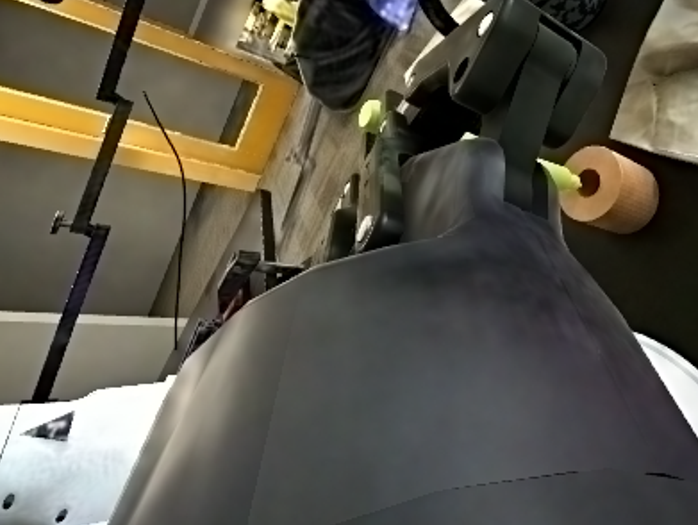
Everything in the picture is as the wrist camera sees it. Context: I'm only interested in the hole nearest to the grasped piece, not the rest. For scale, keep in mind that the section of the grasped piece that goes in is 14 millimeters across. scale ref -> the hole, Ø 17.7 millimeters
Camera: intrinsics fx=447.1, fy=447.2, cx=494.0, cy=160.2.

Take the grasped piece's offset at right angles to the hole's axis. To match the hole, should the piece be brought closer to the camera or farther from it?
Closer

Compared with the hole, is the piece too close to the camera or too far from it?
Too far

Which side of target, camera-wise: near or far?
Far.

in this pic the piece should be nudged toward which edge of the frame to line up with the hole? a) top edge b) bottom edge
a

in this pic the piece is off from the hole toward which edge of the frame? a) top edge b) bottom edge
b

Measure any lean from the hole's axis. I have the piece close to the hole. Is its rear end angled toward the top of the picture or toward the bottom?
Bottom

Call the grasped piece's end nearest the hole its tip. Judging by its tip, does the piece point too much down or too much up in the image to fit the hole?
up
